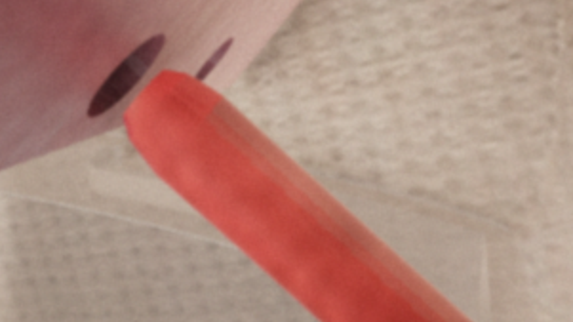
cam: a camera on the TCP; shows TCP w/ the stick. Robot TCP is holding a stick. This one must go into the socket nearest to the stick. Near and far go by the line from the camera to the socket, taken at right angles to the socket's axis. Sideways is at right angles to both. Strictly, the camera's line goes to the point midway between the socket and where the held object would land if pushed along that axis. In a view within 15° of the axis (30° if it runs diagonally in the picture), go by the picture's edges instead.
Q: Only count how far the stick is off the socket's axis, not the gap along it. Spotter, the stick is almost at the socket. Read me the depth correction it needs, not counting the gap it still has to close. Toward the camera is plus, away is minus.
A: +3.5 mm
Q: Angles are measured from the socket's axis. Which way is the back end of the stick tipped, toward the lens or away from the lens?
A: Away from the lens
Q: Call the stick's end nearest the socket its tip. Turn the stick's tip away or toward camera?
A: away
